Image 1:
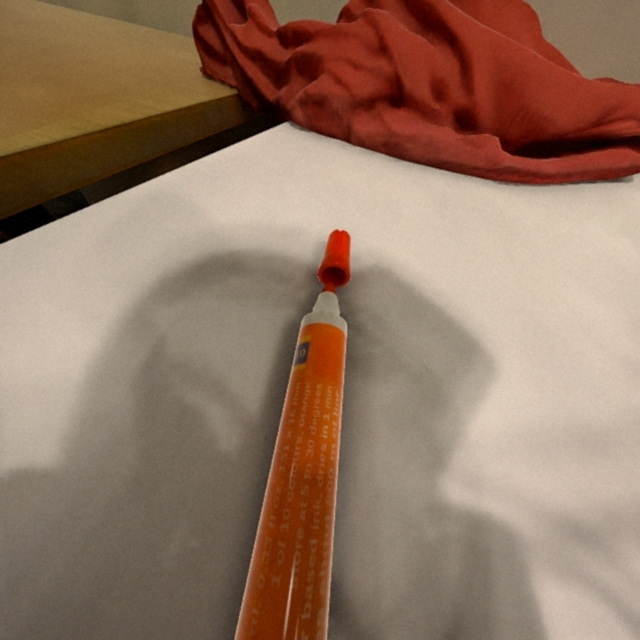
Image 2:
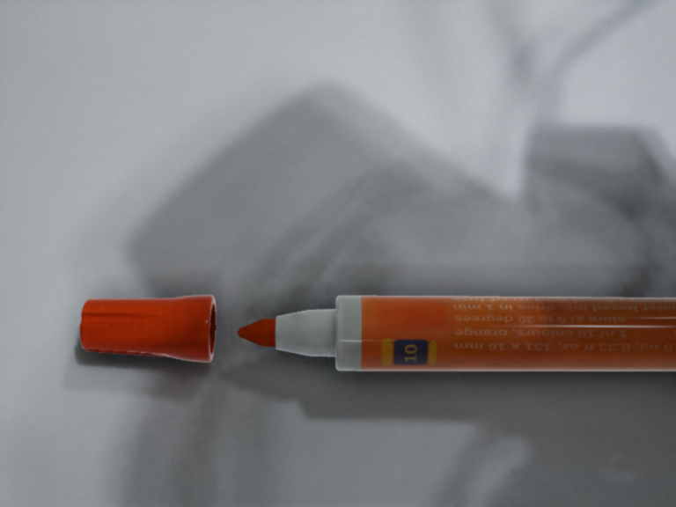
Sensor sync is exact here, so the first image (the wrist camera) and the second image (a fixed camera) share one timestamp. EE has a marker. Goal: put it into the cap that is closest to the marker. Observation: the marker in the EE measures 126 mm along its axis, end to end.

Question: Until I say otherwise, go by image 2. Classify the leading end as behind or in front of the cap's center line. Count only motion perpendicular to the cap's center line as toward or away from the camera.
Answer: in front
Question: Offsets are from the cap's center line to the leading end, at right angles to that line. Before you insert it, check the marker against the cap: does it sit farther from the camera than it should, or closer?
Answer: Closer
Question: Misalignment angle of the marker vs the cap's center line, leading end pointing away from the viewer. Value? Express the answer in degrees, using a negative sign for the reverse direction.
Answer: +1
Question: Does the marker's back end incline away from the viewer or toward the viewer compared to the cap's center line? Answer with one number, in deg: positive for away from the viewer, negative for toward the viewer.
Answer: -1
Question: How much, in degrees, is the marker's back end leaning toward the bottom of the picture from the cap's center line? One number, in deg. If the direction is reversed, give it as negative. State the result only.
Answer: -1
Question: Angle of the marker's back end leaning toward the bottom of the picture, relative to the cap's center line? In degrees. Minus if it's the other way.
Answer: -1
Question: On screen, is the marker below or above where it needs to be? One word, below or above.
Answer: below
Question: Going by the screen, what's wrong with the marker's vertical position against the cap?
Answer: It's low
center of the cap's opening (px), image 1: (333, 276)
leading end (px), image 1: (330, 282)
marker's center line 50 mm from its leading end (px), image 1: (313, 404)
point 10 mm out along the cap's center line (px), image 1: (331, 293)
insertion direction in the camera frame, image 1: [0.14, -0.81, 0.57]
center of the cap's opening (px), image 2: (212, 328)
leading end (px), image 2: (236, 332)
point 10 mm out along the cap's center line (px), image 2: (258, 330)
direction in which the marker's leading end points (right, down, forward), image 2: [-1.00, 0.00, 0.00]
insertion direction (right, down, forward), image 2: [-1.00, -0.03, -0.02]
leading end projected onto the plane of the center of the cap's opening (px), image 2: (211, 331)
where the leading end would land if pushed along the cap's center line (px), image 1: (331, 273)
